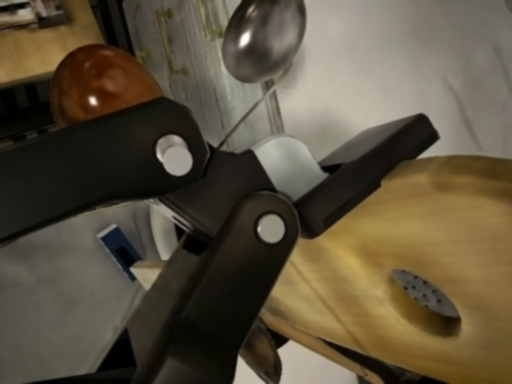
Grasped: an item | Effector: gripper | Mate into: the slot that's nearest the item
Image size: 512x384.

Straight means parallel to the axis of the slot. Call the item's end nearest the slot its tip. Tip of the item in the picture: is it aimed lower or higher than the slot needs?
lower
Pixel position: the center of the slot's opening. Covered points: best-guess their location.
x=126, y=257
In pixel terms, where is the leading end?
x=142, y=276
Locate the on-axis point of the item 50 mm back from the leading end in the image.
x=160, y=276
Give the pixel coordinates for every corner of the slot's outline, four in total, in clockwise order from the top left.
x=114, y=250, x=123, y=244, x=138, y=264, x=129, y=270
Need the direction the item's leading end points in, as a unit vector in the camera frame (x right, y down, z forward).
[-0.49, 0.18, 0.85]
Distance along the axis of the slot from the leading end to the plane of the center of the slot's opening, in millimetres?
Unclear when looking along the axis: about 92 to 138 mm. A look from the side would help.
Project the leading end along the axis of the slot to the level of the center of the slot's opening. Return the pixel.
x=121, y=256
